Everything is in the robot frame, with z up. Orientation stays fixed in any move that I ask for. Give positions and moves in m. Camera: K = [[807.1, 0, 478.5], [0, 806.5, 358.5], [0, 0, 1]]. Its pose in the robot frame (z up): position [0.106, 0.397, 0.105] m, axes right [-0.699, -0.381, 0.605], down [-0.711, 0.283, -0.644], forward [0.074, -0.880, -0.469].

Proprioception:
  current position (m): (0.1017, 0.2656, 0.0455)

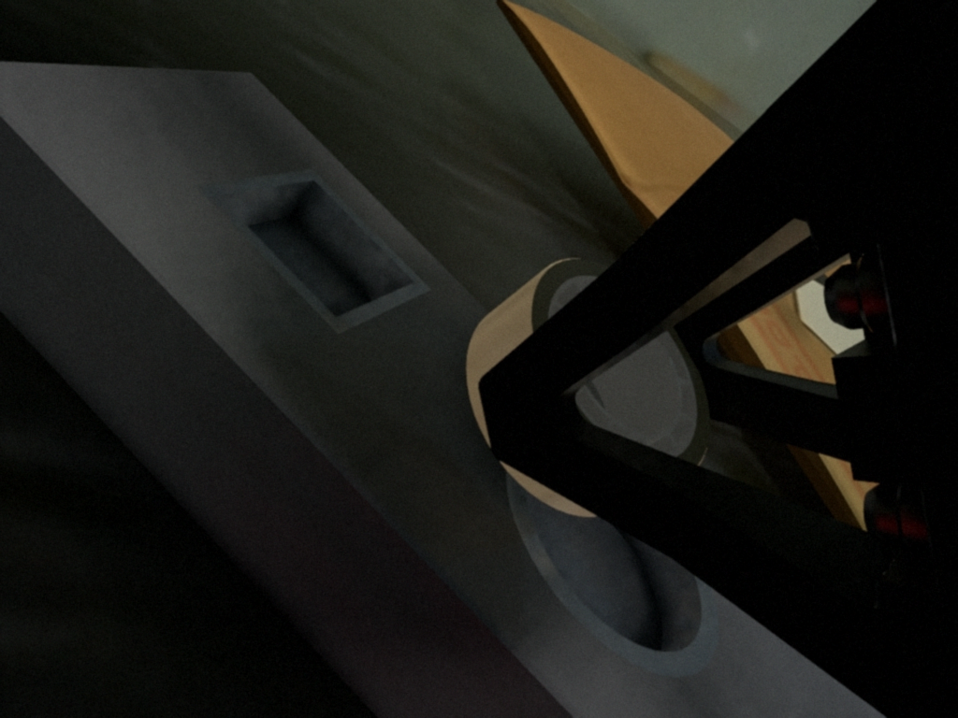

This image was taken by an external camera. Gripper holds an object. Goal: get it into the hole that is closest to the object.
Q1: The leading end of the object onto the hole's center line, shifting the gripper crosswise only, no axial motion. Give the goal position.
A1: (0.0766, 0.2672, 0.0455)

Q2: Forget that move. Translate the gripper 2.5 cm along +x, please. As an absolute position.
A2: (0.1267, 0.2656, 0.0455)
